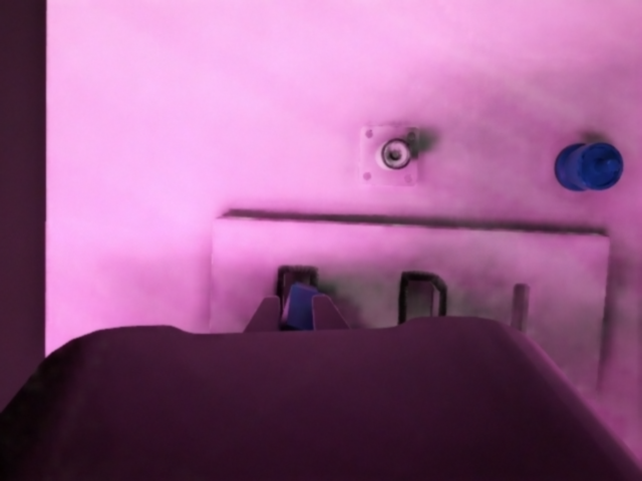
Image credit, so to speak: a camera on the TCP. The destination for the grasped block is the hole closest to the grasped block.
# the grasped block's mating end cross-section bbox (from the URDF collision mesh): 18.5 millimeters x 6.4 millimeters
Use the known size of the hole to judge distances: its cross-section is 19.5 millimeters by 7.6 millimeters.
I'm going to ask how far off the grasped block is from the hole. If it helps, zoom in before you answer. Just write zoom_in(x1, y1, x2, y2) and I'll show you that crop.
zoom_in(230, 230, 360, 360)
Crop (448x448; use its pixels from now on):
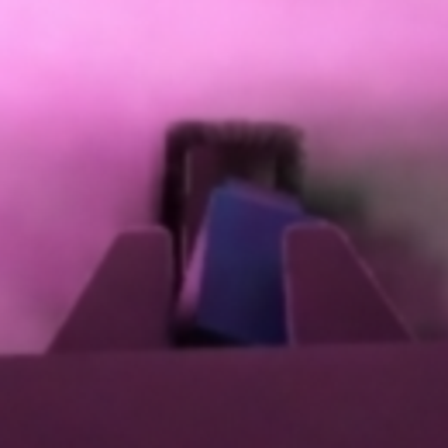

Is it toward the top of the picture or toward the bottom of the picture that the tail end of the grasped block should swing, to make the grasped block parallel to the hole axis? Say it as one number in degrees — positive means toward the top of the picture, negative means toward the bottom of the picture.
6

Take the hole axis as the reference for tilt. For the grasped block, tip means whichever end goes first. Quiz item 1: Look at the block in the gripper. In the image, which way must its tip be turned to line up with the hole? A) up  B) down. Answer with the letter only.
B

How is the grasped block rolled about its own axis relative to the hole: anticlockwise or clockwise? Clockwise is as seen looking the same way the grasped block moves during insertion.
clockwise

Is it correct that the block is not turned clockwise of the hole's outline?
No

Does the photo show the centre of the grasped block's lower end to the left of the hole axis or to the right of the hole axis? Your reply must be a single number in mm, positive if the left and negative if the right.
0

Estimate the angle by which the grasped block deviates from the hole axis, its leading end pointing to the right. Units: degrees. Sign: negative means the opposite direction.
-1

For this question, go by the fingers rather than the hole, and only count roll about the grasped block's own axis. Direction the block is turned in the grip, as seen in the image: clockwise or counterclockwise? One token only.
clockwise

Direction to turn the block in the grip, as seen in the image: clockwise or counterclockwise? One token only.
counterclockwise

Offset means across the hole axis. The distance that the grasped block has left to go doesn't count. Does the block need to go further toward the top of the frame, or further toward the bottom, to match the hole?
Further toward the top

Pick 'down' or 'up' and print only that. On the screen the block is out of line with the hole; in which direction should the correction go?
up
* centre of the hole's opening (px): (226, 262)
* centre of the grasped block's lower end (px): (230, 287)
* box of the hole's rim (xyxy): [177, 145, 276, 377]
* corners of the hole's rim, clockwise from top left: (186, 145), (276, 149), (266, 377), (177, 373)
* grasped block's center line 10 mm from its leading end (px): (231, 327)
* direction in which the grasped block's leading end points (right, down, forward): [-0.04, -0.20, 0.98]

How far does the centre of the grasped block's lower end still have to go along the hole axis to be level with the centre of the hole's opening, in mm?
Unclear from nearly end-on: probably 0 to 15 mm. A side view would settle it.
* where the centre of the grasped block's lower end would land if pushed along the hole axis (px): (230, 283)
